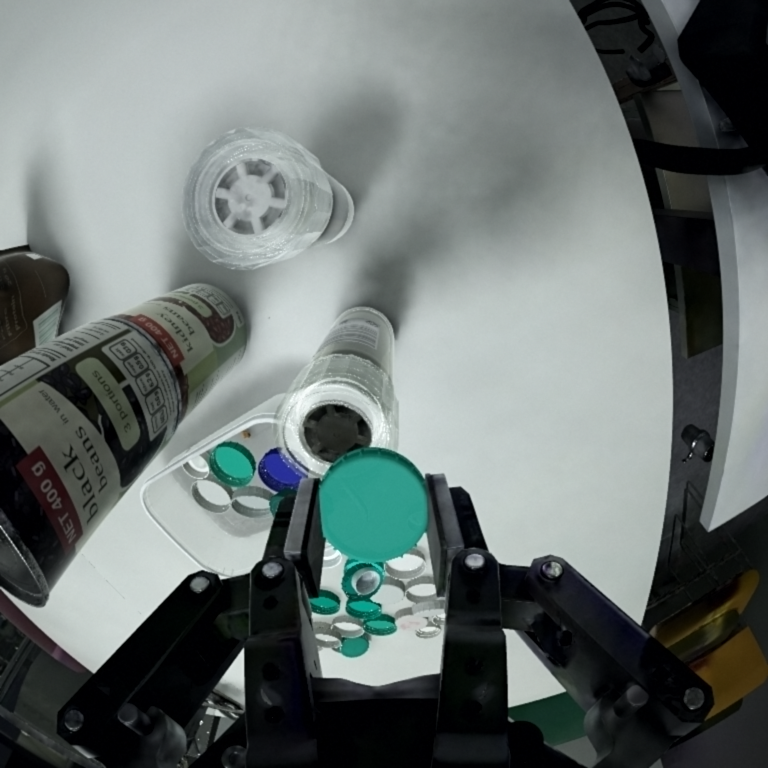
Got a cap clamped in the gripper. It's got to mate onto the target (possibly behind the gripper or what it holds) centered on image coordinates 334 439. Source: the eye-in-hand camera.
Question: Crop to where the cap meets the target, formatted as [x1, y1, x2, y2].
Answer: [170, 280, 490, 600]
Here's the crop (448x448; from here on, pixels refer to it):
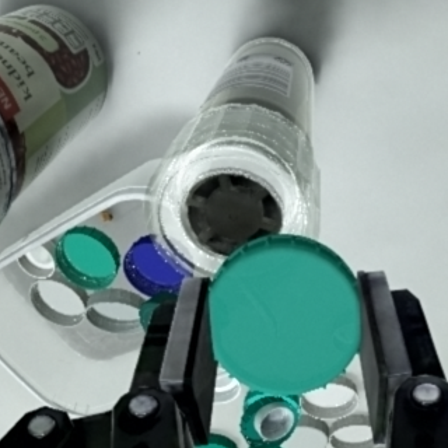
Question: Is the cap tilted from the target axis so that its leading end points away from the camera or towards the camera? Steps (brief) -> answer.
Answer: Leading end at (284, 312)
10 mm back along its center line: (284, 322)
If it were straight, that would be at (282, 339)
The difference has a component of 13.9 px towards the camera
At about 2.98 px/mm, that's 13.9 / 2.98 = 4.7 mm
Its back end leans asin(4.7 / 10) = 28° that way, so its leading end points away from the camera
So: Away
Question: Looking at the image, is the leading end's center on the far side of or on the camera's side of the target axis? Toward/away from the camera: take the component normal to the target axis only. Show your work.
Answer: Leading end at (284, 312), target at (229, 223)
Gap along the axis ≈ 12.7 mm
Pushed straight on, it lands at (287, 281)
Its miss has a component of 48.6 px away from the camera
Scale that way ≈ 3.02 px/mm
Offset = 48.6 / 3.02 = 16.1 mm
So: Far side
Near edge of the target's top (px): (240, 140)
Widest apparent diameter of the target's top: 180 px
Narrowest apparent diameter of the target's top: 151 px
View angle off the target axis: 33°
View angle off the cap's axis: 14°
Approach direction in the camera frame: [0.03, -0.40, 0.92]
